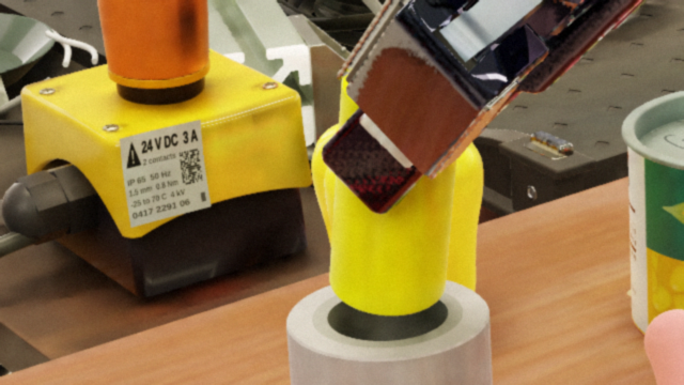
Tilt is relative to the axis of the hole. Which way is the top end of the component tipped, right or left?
It's tipped right.
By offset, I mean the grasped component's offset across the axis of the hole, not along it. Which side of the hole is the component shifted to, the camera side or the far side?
The far side, 3.2 mm.
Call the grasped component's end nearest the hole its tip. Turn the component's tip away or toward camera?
toward
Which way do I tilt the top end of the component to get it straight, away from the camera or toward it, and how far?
Away from the camera, 11 degrees
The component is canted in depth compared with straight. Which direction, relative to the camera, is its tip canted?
Away from the camera
